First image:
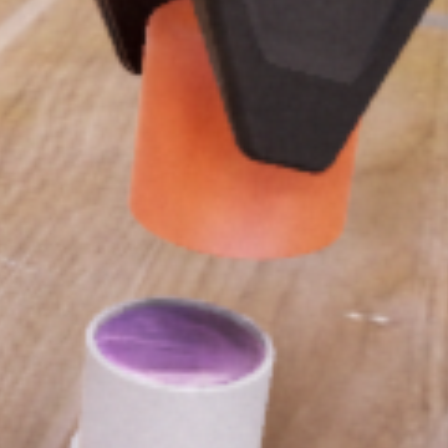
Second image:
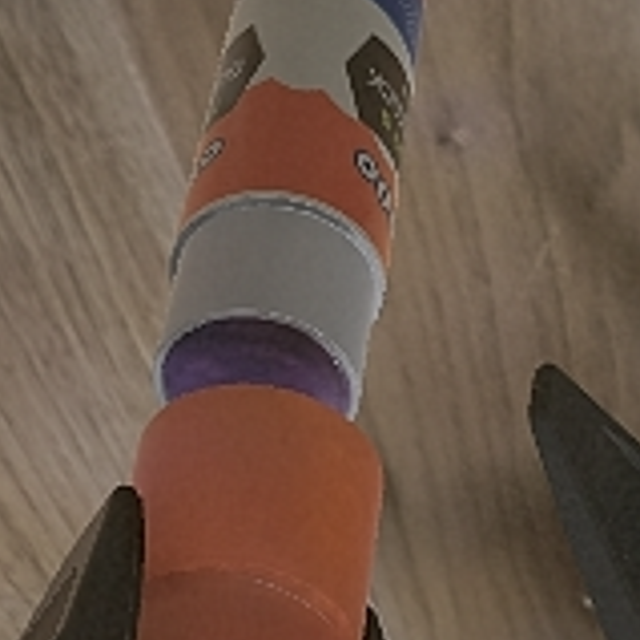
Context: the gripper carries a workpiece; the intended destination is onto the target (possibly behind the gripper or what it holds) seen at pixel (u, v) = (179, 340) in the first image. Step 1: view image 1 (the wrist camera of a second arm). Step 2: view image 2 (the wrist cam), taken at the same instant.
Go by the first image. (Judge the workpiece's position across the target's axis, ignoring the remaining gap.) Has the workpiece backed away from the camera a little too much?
Yes
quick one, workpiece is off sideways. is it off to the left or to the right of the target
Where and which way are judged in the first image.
to the right
